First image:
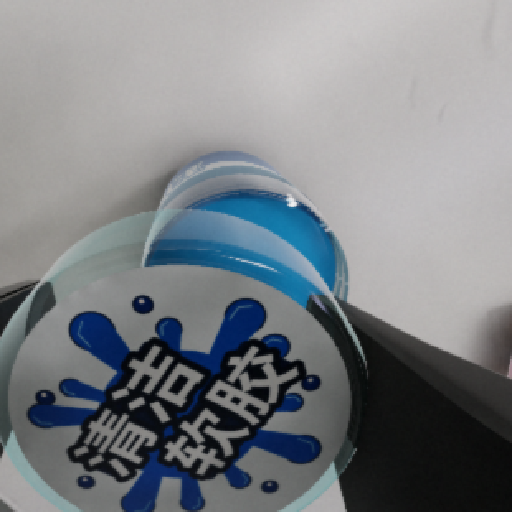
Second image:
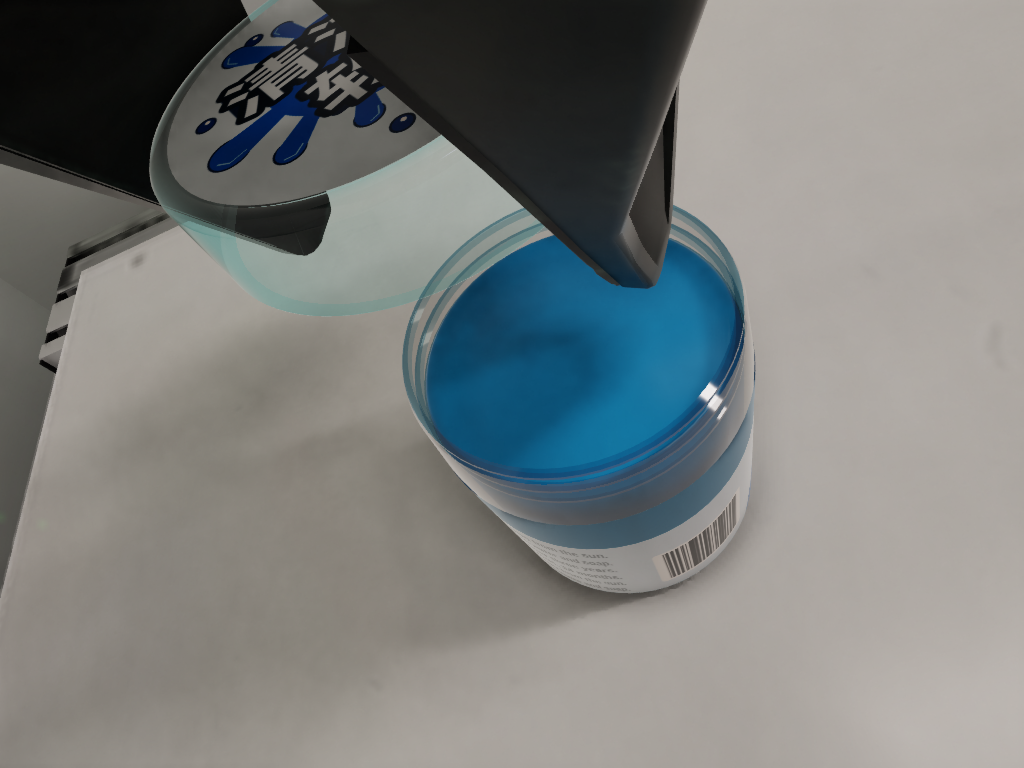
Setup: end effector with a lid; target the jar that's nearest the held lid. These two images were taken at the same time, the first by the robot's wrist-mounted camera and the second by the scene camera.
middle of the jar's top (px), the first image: (245, 294)
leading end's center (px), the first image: (184, 357)
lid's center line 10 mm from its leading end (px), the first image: (182, 393)
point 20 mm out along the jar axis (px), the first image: (254, 334)
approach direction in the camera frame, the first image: [-0.02, -0.31, 0.95]
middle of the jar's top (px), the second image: (559, 315)
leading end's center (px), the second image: (409, 143)
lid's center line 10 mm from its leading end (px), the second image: (376, 84)
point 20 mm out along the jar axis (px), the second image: (526, 237)
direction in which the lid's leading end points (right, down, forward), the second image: [0.32, 0.51, 0.80]
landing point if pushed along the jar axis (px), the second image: (486, 286)
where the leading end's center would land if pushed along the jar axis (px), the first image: (188, 280)
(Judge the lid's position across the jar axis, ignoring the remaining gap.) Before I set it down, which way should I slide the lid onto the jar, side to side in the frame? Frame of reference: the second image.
Right
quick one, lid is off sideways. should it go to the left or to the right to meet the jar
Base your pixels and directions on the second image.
to the right
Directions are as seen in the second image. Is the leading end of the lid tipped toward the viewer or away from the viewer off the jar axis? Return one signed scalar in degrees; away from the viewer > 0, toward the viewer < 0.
-0.6
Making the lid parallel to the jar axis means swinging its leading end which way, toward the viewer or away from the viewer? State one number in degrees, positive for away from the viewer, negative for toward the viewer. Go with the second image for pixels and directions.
0.6
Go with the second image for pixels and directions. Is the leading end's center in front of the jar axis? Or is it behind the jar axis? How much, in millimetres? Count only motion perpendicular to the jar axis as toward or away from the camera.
14.7 mm behind
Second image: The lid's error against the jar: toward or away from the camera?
Away
